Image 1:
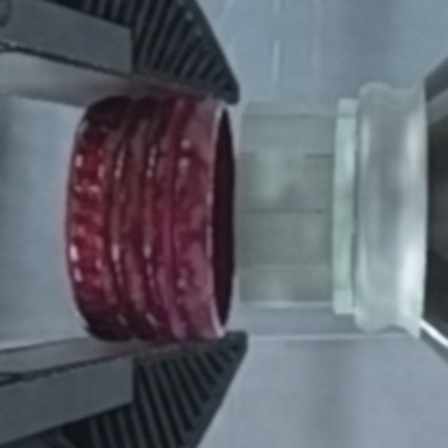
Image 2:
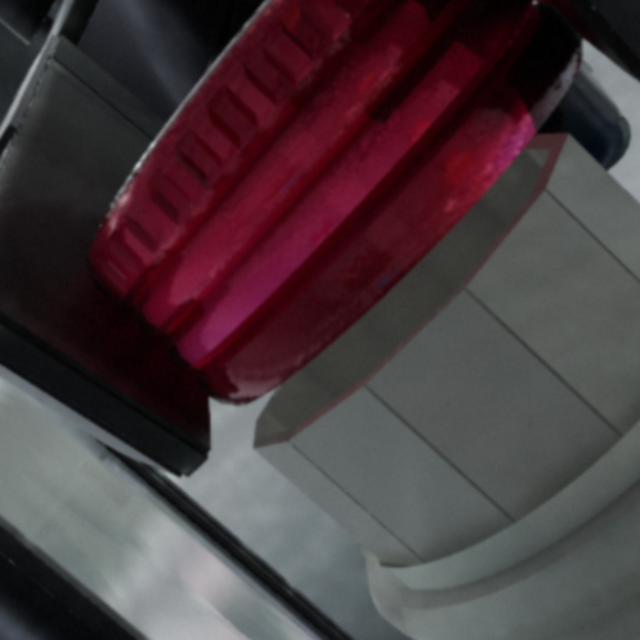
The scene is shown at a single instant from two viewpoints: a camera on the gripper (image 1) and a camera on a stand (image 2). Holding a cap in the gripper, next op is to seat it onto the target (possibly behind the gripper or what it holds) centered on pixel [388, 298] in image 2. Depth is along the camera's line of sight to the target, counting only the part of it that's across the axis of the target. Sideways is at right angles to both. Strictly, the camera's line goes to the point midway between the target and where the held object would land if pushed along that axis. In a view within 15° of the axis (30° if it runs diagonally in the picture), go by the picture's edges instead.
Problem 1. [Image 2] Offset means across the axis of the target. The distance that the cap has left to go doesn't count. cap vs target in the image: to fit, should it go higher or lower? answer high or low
low

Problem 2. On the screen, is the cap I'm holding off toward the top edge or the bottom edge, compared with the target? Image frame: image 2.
top

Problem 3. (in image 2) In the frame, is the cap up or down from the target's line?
It's up from the line in the frame.

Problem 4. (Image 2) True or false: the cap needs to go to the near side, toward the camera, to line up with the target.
True

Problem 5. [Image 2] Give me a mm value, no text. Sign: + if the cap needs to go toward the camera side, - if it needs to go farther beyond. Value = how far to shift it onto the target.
2.9

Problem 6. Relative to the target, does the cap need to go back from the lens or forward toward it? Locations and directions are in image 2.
Forward toward the lens, 2.9 mm.
